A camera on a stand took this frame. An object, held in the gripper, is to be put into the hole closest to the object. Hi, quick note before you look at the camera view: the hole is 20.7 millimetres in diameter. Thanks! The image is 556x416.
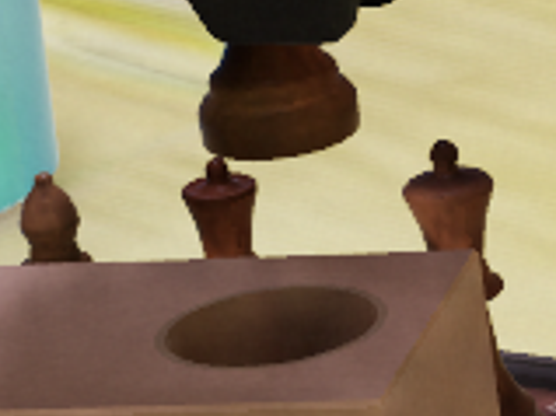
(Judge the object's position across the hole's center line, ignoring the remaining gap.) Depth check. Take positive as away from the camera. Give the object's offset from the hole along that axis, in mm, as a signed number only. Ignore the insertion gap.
+10.7
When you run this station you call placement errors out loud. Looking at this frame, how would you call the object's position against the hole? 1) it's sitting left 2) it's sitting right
2
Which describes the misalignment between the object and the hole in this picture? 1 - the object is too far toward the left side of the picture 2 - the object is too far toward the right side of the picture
2
